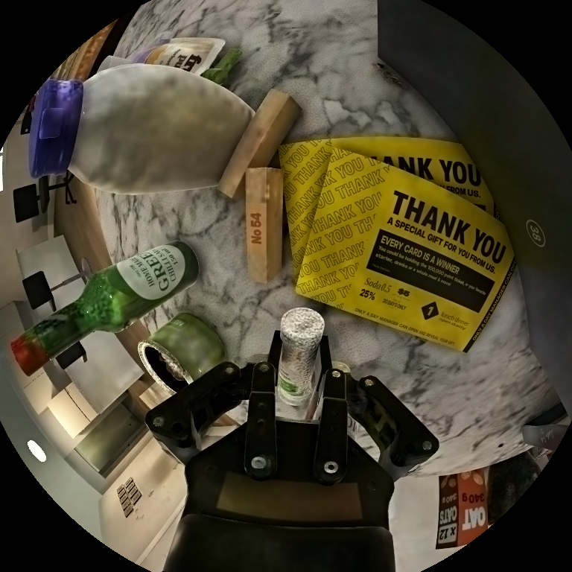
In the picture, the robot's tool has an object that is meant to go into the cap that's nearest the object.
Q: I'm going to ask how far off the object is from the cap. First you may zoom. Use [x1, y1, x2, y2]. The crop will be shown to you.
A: [230, 290, 360, 420]
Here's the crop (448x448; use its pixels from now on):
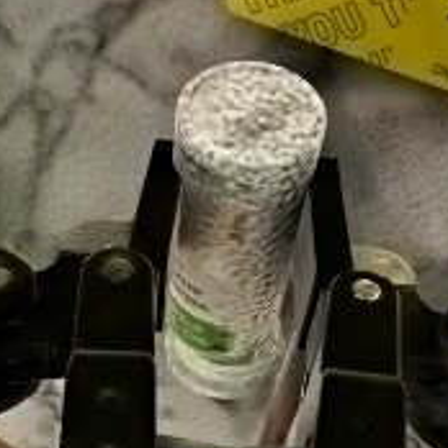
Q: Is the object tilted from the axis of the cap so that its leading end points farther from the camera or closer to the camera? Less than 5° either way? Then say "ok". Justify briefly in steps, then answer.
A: Leading end at [219, 324]
50 mm back along its center line: [236, 215]
If it were straight, that would be at [243, 186]
The difference has a component of 26.6 px closer to the camera
At about 2.88 px/mm, that's 26.6 / 2.88 = 9.2 mm
Its back end leans asin(9.2 / 50) = 11° that way, so its leading end points farther from the camera
Answer: Farther
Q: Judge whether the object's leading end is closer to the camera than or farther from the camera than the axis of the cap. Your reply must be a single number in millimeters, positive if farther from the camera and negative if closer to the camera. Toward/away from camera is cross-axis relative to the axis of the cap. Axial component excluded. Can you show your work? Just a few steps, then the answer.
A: Leading end at [219, 324], cap at [229, 325]
Gap along the axis ≈ 3.0 mm
Pushed straight in, it lands at [218, 331]
Its miss has a component of 7.6 px closer to the camera
Scale that way ≈ 2.74 px/mm
Offset = 7.6 / 2.74 = 2.8 mm
Answer: -2.8
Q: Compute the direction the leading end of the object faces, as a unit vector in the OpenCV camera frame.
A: [-0.05, 0.82, 0.58]
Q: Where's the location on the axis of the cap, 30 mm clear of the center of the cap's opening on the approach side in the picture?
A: [243, 250]
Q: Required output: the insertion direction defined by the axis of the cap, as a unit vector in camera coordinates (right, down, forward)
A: [-0.09, 0.90, 0.42]
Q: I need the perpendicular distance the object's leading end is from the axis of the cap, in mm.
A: 3.9
